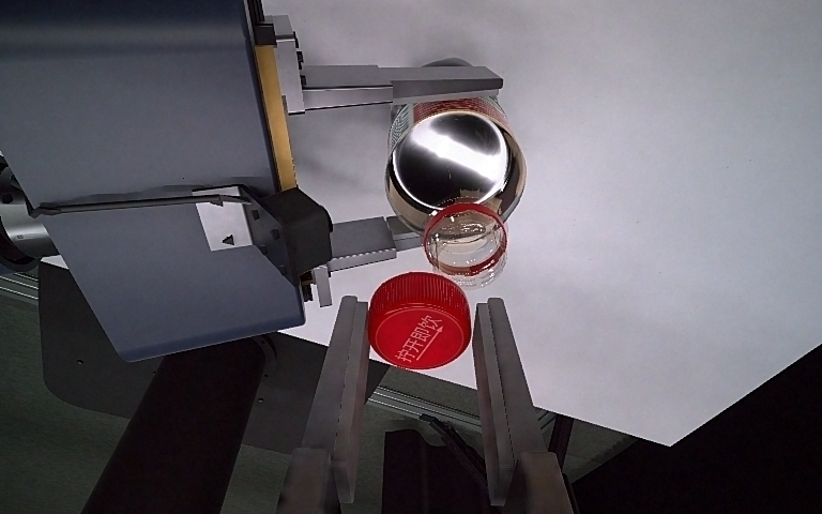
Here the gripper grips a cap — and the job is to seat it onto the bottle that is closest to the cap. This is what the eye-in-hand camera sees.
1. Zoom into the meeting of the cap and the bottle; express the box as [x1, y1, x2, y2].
[270, 170, 550, 450]
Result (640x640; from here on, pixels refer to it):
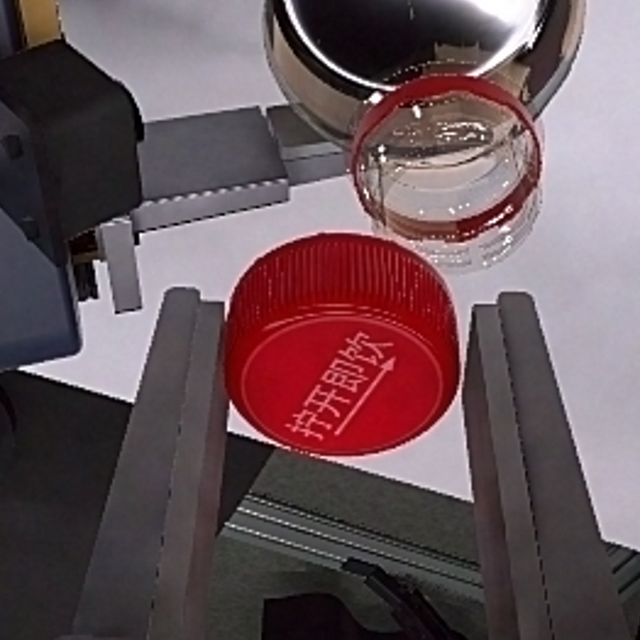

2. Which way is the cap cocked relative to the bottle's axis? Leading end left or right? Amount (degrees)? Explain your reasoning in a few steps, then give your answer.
Leading end at (341, 316)
10 mm back along its center line: (341, 373)
If it were straight, that would be at (342, 372)
The difference has a component of 1.3 px left
At about 8.01 px/mm, that's 1.3 / 8.01 = 0.2 mm
Its tail end leans asin(0.2 / 10) = 1° that way, so its leading end points right
=> right, 1°

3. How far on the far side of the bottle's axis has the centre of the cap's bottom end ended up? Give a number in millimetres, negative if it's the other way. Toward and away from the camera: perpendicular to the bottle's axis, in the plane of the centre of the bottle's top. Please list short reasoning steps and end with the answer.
Leading end at (341, 316), bottle at (454, 214)
Gap along the axis ≈ 23.2 mm
Pushed straight on, it lands at (338, 207)
Its miss has a component of 17.8 px towards the camera
Scale that way ≈ 5.24 px/mm
Offset = 17.8 / 5.24 = 3.4 mm
=> -3.4

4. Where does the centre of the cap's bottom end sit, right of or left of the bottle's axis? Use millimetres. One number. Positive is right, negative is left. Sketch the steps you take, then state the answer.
Leading end at (341, 316), bottle at (454, 214)
Gap along the axis ≈ 23.2 mm
Pushed straight on, it lands at (338, 207)
Its miss has a component of 114.6 px left
Scale that way ≈ 6.69 px/mm
Offset = 114.6 / 6.69 = 17.1 mm
=> -17.1

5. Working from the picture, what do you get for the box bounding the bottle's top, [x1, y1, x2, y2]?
[371, 146, 537, 276]

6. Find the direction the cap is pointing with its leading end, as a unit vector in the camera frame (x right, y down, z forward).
[0.01, -0.62, 0.79]

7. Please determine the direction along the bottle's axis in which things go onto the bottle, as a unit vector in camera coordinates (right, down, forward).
[-0.01, -0.61, 0.79]

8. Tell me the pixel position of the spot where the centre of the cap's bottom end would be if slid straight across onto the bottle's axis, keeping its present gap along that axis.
(472, 323)
